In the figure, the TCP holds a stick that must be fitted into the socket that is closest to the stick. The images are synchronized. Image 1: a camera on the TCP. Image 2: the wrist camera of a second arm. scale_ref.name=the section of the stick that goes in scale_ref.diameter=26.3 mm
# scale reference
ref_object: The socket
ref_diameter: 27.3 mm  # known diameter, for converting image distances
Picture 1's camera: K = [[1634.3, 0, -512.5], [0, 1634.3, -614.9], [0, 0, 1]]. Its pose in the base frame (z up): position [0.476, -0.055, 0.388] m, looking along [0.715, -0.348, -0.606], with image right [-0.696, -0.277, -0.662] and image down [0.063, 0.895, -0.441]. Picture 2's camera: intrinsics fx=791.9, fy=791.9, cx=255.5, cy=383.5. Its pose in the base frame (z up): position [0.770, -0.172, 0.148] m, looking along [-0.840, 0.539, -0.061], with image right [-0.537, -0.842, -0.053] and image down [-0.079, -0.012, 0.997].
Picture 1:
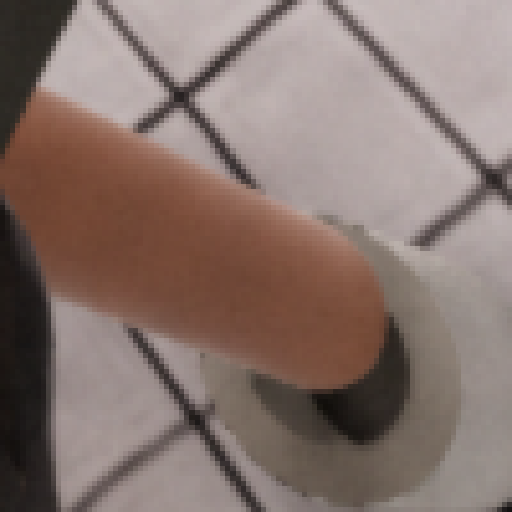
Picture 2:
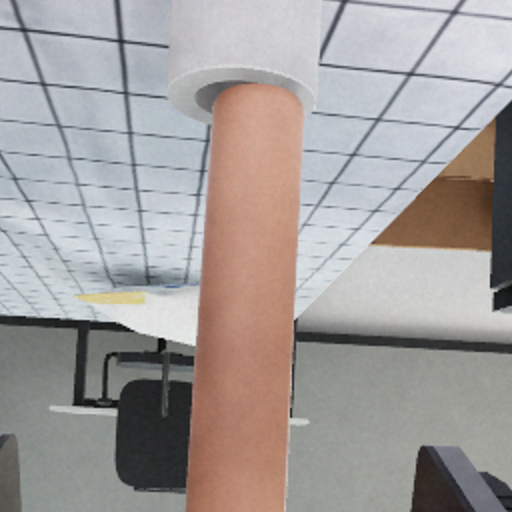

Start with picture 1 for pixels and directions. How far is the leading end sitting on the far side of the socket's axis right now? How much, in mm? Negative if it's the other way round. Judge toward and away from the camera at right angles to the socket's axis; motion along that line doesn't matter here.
0.8
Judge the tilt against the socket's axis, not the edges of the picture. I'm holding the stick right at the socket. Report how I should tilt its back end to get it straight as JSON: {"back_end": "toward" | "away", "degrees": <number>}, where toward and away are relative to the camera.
{"back_end": "toward", "degrees": 5}
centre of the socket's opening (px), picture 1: (321, 353)
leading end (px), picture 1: (311, 304)
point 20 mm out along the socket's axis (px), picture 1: (277, 343)
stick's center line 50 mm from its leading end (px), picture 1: (168, 241)
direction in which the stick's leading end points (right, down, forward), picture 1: [0.70, 0.49, 0.52]
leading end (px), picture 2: (258, 105)
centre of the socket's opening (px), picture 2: (241, 101)
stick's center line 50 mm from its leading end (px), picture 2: (250, 274)
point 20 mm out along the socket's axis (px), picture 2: (237, 169)
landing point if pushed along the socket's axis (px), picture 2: (259, 95)
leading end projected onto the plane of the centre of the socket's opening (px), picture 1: (317, 306)
